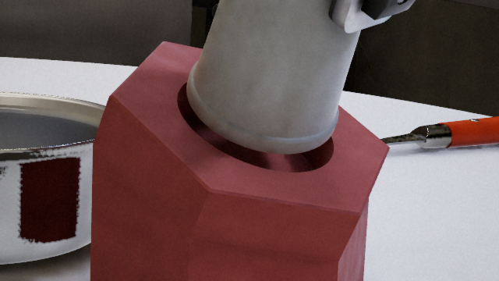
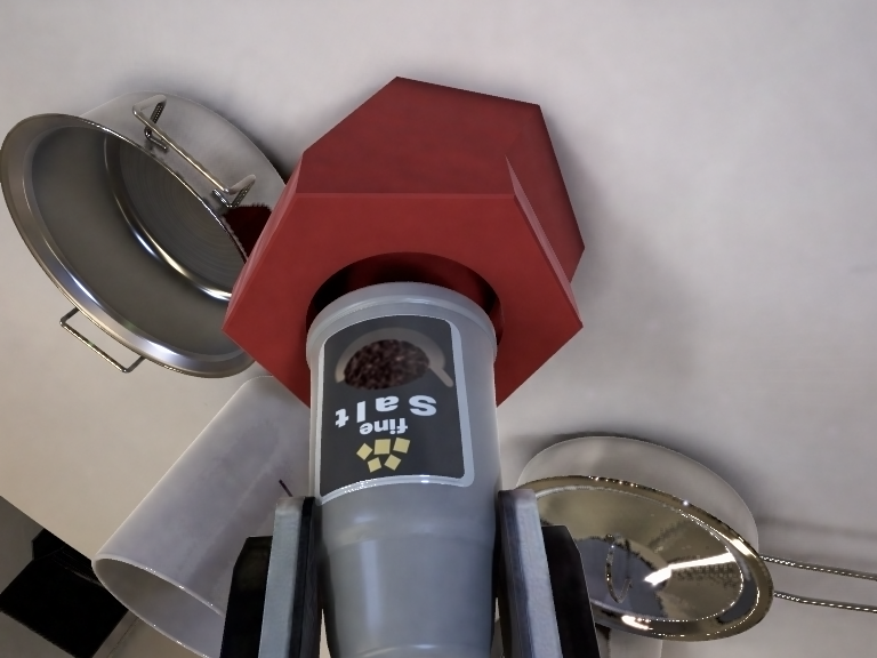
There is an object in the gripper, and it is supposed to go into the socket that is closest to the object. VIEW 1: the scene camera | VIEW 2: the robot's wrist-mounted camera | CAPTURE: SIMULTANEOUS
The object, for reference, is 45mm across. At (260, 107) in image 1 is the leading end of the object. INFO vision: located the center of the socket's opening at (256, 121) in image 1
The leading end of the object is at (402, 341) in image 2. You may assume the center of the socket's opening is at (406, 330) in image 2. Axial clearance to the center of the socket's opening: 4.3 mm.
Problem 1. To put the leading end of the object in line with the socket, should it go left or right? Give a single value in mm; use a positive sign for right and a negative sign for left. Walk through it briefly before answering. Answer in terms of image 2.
Leading end at (402, 341), socket at (406, 330)
Gap along the axis ≈ 4.3 mm
Pushed straight in, it lands at (401, 329)
Its miss has a component of 4.1 px left
Scale that way ≈ 4.05 px/mm
Offset = 4.1 / 4.05 = 1.0 mm
Answer: 1.0
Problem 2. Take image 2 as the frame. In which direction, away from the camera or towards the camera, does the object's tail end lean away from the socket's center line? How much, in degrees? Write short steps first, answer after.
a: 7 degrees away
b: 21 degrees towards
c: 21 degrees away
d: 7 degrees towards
If it were straight, the object would be seen about 46° from end-on
It's seen about 53° from end-on
Its tail end leans 53 - 46 = 7° away from the camera, so its leading end points towards the camera
Answer: a
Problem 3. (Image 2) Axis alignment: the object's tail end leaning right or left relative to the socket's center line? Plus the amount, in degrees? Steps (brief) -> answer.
Leading end at (402, 341)
50 mm back along its center line: (408, 548)
If it were straight, that would be at (405, 535)
The difference has a component of 2.3 px right
At about 5.3 px/mm, that's 2.3 / 5.3 = 0.4 mm
Its tail end leans asin(0.4 / 50) = 0° that way
Answer: 0 degrees
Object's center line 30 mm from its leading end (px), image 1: (288, 22)
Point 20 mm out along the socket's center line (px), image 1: (280, 64)
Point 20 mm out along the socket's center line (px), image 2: (407, 393)
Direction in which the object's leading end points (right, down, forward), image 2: [-0.06, -0.79, 0.62]
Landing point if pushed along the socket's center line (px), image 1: (255, 119)
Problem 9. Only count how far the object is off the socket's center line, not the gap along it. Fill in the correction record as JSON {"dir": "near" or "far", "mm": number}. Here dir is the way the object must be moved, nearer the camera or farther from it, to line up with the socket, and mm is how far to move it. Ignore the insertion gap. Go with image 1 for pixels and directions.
{"dir": "near", "mm": 1.0}
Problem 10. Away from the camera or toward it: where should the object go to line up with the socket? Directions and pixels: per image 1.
Toward it
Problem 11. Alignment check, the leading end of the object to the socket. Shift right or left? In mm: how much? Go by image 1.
Right, 0.5 mm
